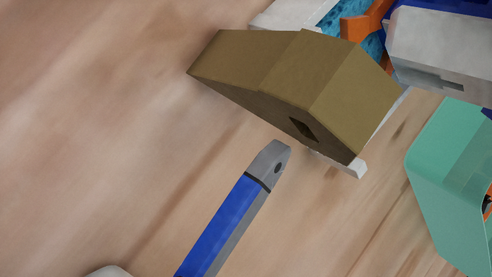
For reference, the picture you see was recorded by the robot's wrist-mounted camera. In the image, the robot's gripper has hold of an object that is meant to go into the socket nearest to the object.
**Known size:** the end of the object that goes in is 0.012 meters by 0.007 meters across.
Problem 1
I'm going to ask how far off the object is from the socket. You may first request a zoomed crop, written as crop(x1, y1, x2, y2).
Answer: crop(200, 90, 380, 270)
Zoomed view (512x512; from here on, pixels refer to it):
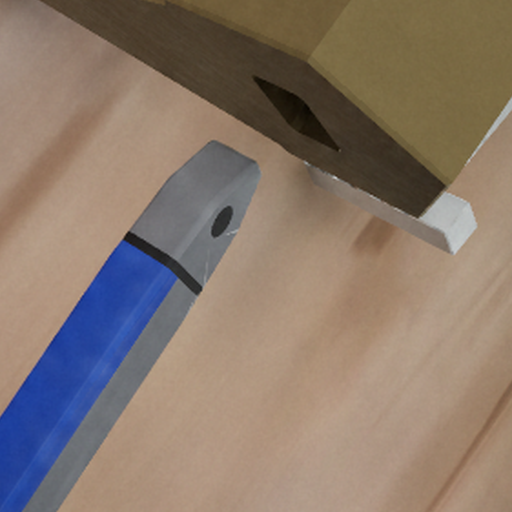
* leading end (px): (238, 153)
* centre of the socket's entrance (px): (296, 114)
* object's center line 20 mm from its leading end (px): (140, 298)
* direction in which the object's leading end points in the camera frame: [0.56, -0.81, 0.16]
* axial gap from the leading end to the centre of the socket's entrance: 6.0 mm
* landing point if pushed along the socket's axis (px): (268, 111)

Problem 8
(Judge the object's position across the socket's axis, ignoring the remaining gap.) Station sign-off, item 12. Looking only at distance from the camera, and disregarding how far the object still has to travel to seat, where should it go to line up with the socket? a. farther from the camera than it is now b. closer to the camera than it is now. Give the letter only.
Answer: b

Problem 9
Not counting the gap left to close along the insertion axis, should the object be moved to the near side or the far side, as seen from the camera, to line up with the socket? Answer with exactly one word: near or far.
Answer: near

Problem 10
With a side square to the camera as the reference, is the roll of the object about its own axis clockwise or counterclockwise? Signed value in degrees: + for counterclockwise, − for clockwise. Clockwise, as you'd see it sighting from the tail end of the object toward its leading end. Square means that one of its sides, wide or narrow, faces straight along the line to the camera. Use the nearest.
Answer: 25

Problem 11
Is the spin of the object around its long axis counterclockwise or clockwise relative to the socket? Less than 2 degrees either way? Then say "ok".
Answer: clockwise

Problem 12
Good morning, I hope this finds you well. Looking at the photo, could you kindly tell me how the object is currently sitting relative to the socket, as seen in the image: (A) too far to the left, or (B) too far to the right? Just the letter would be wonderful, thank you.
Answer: A

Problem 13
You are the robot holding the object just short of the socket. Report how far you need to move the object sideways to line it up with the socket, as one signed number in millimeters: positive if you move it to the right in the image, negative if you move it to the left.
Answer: +2.7 mm
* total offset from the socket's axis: 7.5 mm
